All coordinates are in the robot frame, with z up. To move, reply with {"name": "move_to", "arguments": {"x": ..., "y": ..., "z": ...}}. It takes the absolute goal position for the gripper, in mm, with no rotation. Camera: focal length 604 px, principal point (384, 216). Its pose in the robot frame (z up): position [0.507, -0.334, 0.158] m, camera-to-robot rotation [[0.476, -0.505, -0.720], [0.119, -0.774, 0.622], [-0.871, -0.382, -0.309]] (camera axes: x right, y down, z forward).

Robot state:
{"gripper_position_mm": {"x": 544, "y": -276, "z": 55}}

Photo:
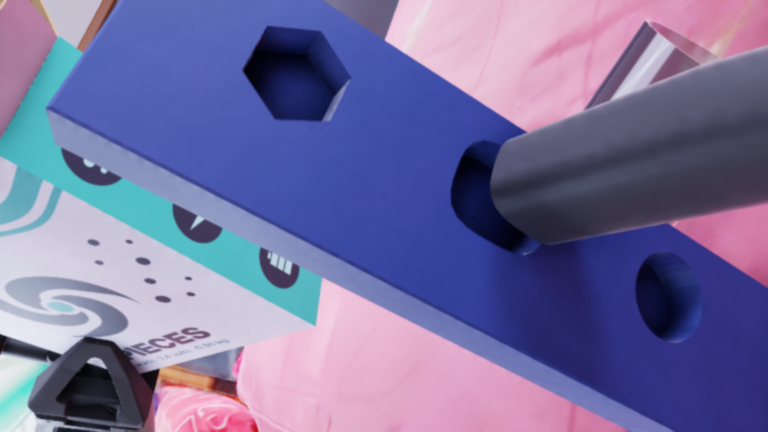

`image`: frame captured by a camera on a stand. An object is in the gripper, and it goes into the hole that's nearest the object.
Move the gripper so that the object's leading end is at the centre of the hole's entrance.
{"name": "move_to", "arguments": {"x": 540, "y": -277, "z": 59}}
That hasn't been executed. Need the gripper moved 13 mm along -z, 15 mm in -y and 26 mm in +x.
{"name": "move_to", "arguments": {"x": 570, "y": -291, "z": 42}}
